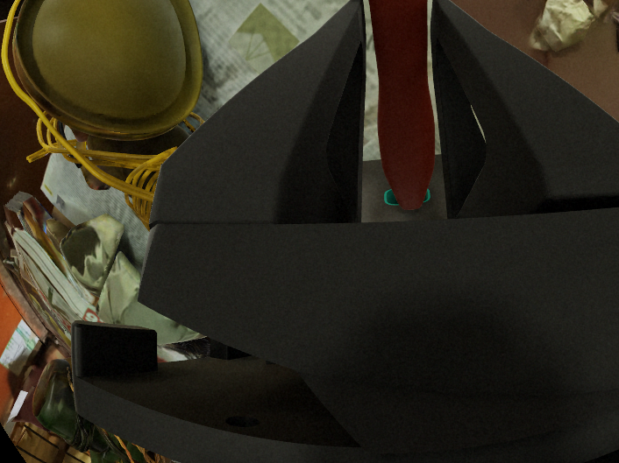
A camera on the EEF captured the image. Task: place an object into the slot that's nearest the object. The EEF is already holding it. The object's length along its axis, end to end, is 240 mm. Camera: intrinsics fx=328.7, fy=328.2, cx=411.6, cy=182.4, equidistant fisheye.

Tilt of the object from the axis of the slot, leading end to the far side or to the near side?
Far side
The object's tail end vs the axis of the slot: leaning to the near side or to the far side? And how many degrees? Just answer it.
Near side, 8 deg
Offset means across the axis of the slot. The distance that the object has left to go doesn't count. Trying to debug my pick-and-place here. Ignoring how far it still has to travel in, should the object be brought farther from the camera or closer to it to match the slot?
Farther
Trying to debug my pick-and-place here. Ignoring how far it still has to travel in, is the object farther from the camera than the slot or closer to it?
Closer
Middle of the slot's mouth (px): (407, 195)
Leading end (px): (411, 207)
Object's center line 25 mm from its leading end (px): (409, 181)
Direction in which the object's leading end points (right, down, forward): [0.03, 0.56, 0.83]
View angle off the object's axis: 30 deg
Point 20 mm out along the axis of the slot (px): (404, 171)
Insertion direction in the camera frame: [0.04, 0.67, 0.74]
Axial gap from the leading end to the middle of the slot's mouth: 3.2 mm
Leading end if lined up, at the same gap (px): (406, 191)
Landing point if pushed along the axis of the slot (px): (411, 211)
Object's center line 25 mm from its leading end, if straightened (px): (408, 175)
